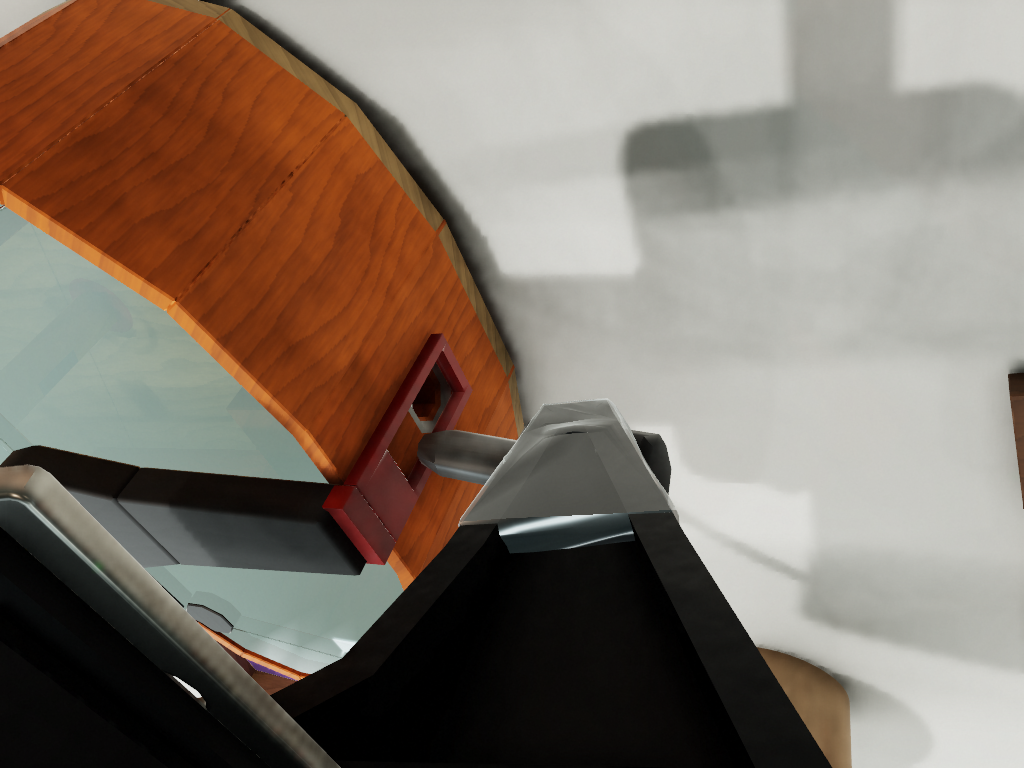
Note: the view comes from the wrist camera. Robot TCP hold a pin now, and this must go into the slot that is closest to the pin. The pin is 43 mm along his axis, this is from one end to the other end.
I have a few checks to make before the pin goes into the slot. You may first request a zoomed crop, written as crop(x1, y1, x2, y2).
crop(180, 250, 540, 610)
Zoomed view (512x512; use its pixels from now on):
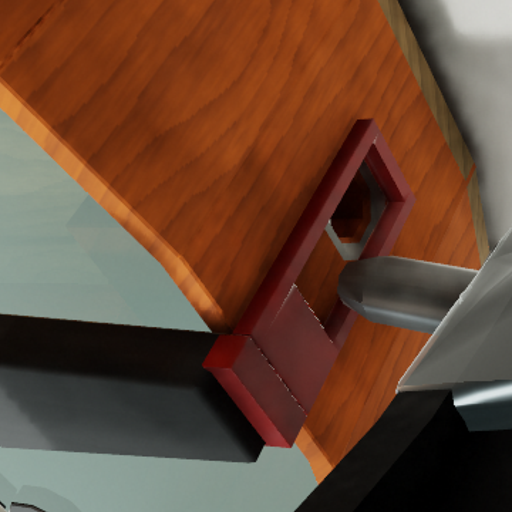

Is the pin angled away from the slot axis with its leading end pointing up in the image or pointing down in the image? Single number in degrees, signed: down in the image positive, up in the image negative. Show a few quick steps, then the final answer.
Leading end at (348, 282)
10 mm back along its center line: (415, 294)
If it were straight, that would be at (416, 282)
The difference has a component of 12.5 px down in the image
At about 8.29 px/mm, that's 12.5 / 8.29 = 1.5 mm
Its back end leans asin(1.5 / 10) = 9° that way, so its leading end points up in the image
Final answer: -9

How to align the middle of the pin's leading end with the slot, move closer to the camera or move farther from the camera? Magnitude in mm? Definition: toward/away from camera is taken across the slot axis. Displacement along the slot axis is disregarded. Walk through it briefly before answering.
Leading end at (348, 282), slot at (353, 240)
Gap along the axis ≈ 4.8 mm
Pushed straight in, it lands at (317, 282)
Its miss has a component of 35.8 px closer to the camera
Scale that way ≈ 4.44 px/mm
Offset = 35.8 / 4.44 = 8.1 mm
Final answer: farther, 8.1 mm

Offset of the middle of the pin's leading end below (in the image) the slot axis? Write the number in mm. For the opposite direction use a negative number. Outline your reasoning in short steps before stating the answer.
Leading end at (348, 282), slot at (353, 240)
Gap along the axis ≈ 4.8 mm
Pushed straight in, it lands at (317, 282)
Its miss has a component of 40.9 px down in the image
Scale that way ≈ 7.7 px/mm
Offset = 40.9 / 7.7 = 5.3 mm
Final answer: 5.3
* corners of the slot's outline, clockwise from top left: (371, 150), (401, 202), (333, 337), (298, 284)
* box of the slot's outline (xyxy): [298, 150, 401, 337]
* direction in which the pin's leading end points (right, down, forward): [-0.87, -0.12, 0.48]
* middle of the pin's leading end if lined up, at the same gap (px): (383, 240)
